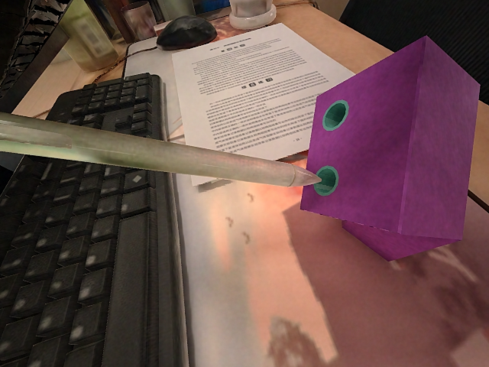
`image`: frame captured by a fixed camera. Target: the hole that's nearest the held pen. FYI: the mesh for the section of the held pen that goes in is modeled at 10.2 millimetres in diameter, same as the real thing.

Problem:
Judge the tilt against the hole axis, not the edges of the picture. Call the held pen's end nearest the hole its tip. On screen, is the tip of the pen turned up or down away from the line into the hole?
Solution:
up

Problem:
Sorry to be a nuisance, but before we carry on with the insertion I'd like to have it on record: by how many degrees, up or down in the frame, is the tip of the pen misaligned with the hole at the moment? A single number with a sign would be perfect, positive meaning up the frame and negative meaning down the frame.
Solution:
+3°

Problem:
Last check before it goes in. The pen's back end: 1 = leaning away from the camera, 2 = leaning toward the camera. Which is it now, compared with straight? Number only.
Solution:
1
